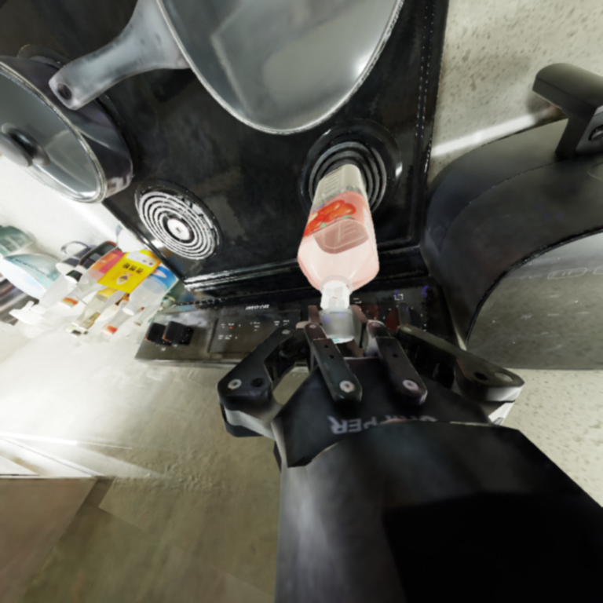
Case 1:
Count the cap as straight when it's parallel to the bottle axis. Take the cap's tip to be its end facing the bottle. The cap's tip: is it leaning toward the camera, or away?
toward
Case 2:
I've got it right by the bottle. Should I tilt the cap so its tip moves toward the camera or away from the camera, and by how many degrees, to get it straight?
Tip away from the camera, 16°
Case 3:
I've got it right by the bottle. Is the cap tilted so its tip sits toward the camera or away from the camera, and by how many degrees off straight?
Tip toward the camera, 16°
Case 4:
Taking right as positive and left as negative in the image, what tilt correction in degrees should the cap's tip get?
9°
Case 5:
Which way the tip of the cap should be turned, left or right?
It should be turned to the right.
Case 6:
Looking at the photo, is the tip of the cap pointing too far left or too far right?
It's pointing too far left.
